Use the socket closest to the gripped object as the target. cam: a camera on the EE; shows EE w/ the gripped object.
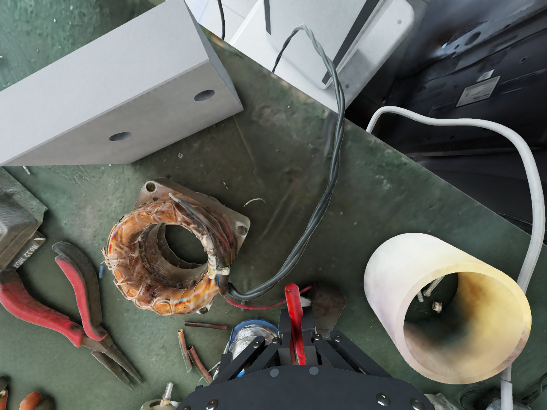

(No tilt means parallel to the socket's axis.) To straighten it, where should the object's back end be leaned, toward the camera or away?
It should be leaned toward the camera.
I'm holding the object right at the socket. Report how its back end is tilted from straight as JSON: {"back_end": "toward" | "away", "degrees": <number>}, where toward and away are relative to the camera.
{"back_end": "away", "degrees": 5}
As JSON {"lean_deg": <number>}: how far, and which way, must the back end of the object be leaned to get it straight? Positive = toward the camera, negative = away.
{"lean_deg": 5}
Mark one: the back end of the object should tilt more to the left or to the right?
right
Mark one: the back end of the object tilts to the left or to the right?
left
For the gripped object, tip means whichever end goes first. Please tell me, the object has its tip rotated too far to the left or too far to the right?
Too far to the right.
